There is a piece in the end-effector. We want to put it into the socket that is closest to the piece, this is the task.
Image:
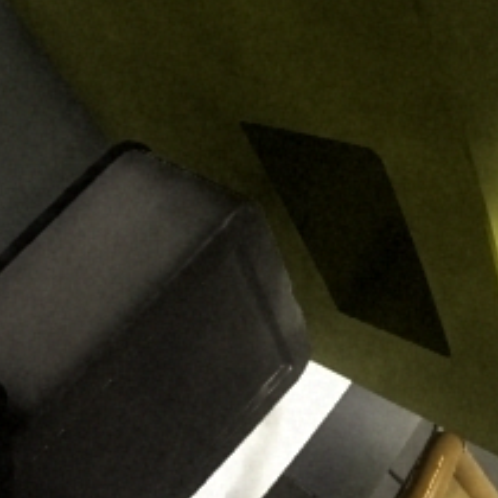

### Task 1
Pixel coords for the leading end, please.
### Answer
(236, 245)
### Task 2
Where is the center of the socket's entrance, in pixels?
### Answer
(354, 244)
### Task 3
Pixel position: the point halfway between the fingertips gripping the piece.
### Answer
(27, 456)
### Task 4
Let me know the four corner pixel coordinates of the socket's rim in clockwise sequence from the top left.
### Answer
(236, 120), (375, 143), (453, 361), (338, 312)
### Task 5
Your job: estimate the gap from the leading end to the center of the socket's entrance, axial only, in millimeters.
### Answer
12 mm
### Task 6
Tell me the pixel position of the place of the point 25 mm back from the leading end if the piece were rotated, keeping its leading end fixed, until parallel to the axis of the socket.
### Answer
(144, 345)
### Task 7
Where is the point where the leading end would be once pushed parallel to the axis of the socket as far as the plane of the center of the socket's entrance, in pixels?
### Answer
(277, 199)
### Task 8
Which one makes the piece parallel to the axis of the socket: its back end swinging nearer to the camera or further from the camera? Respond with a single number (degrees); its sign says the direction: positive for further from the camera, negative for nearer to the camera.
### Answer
-1
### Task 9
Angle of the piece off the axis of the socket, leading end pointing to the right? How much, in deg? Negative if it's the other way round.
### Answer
1
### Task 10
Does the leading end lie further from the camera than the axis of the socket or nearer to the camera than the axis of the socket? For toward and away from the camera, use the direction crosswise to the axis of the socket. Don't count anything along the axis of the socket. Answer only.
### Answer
Further
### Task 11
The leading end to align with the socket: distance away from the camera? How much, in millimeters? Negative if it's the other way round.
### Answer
-7
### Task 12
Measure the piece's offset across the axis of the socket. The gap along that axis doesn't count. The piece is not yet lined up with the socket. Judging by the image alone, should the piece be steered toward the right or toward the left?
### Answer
Toward the right
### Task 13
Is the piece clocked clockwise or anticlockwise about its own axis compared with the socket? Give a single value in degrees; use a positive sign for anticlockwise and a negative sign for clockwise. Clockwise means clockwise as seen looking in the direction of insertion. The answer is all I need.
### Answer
-12
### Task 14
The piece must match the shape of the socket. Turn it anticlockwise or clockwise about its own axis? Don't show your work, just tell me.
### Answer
Anticlockwise
